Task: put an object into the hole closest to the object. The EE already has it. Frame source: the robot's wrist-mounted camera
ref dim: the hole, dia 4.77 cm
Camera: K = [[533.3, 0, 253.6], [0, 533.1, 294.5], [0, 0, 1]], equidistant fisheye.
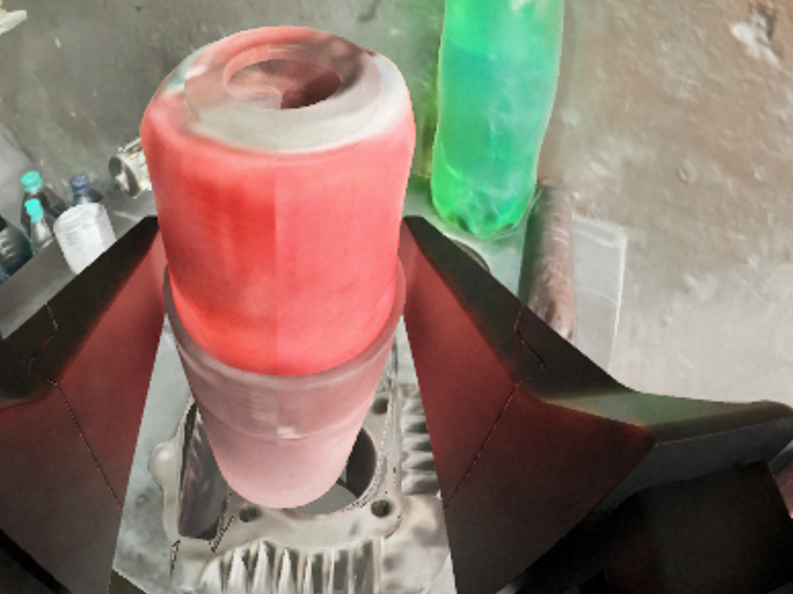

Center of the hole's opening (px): (315, 458)
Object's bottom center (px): (281, 444)
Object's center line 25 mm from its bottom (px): (282, 417)
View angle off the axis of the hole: 28°
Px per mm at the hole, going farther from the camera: 2.2
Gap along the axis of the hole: 28 mm
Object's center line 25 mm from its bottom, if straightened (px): (275, 404)
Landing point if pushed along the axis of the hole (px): (287, 478)
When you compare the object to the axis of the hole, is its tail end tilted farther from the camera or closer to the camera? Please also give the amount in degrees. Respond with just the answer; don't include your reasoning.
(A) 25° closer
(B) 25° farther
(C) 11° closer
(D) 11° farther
C
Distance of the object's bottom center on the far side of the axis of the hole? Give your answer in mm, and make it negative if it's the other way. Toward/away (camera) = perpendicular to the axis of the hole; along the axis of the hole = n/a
-7
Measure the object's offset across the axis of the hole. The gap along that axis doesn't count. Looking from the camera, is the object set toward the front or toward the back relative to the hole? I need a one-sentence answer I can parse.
It is set toward the front.
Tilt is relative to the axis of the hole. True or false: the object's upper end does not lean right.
false
